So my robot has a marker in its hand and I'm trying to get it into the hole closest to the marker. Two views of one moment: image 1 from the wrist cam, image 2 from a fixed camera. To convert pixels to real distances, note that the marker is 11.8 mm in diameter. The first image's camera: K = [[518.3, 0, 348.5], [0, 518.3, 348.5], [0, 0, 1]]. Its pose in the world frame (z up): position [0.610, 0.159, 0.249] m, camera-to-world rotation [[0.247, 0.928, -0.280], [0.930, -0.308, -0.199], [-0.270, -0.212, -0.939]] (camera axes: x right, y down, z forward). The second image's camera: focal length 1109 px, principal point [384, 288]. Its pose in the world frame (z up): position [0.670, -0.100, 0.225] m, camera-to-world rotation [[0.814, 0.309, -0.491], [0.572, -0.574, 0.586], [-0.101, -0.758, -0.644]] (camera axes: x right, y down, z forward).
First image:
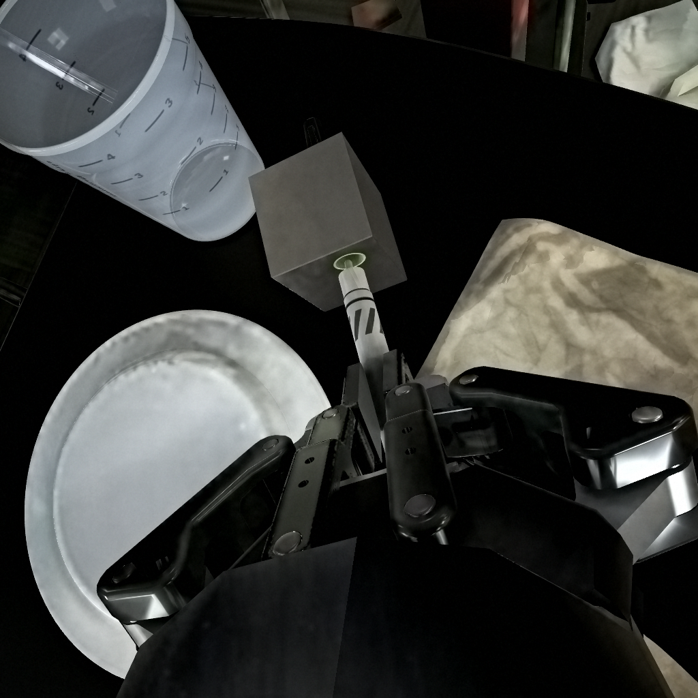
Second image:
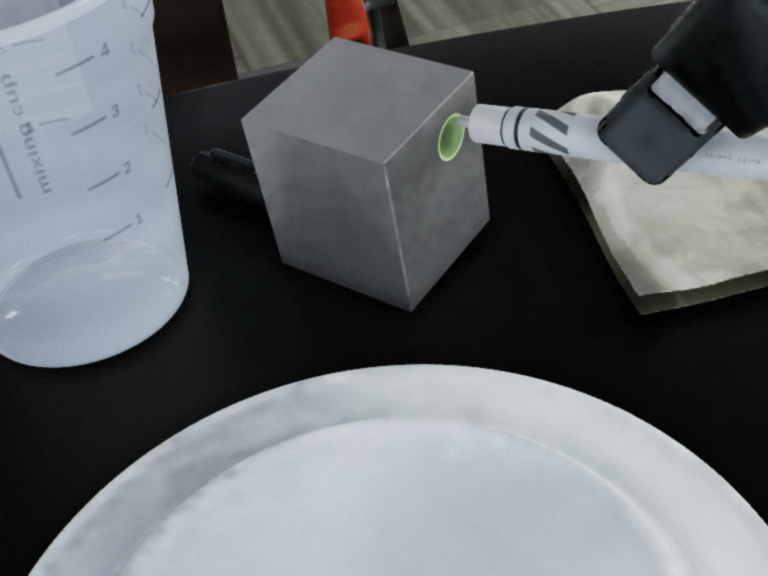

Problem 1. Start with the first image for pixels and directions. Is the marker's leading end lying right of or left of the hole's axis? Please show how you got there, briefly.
Leading end at [347, 260], hole at [349, 261]
Gap along the axis ≈ 2.1 mm
Pushed straight in, it lands at [346, 255]
Its miss has a component of 1.9 px left
Scale that way ≈ 2.35 px/mm
Offset = 1.9 / 2.35 = 0.8 mm
So: Left
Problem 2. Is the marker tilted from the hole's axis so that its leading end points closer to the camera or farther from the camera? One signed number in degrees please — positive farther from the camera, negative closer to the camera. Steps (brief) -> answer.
Leading end at [347, 260]
50 mm back along its center line: [377, 367]
If it were straight, that would be at [378, 372]
The difference has a component of 4.1 px closer to the camera
At about 0.59 px/mm, that's 4.1 / 0.59 = 6.9 mm
Its tail end leans asin(6.9 / 50) = 8° that way, so its leading end points farther from the camera
So: 8
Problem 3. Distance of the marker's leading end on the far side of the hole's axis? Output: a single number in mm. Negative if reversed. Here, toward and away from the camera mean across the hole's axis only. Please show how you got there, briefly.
The first image: leading end at [347, 260], hole at [349, 261]
The second image: leading end at [456, 120], hole at [451, 137]
Let g be the gap along the axis, d the offset away from the first image's camera, and s the offset to the right in the first image
s ≈ -0.8 mm
In the first image it looks -0.7 mm out along the axis: 0.9 g + 0.43 d = -0.7
In the second image it looks -5.0 mm across the axis (down is positive): 0.88 d - 0.48 s = -5.0
Solving: g = 2.1 mm, d = -6.1 mm
So: -6.1
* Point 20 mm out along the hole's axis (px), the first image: [361, 303]
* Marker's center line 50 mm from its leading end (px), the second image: [617, 140]
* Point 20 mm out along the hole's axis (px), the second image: [511, 154]
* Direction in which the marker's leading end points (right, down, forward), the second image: [-0.81, -0.19, 0.56]
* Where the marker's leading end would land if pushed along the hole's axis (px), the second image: [450, 118]
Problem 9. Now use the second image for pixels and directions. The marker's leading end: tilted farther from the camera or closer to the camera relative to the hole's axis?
Farther
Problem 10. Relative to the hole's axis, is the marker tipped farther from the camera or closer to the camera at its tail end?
Closer
